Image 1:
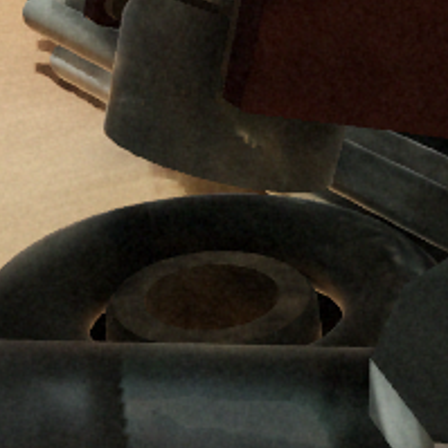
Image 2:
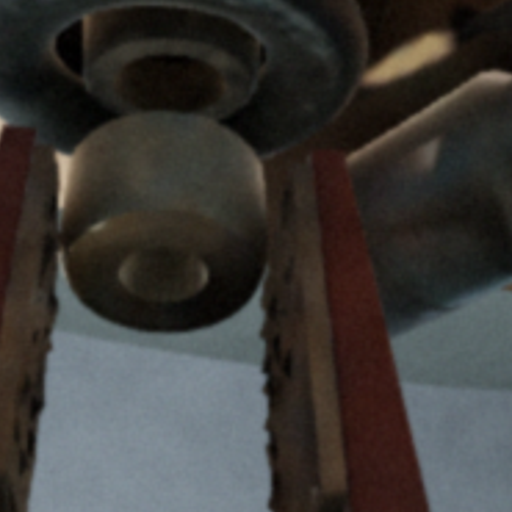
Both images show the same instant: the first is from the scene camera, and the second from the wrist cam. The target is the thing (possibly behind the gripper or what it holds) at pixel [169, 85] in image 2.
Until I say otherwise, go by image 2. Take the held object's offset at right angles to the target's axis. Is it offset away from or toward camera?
Toward
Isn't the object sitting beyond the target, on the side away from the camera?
No
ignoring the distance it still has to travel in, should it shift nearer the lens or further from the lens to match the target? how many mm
further from the lens, 2.3 mm
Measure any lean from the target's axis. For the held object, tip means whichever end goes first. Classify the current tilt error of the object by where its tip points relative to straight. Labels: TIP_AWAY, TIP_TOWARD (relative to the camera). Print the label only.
TIP_AWAY
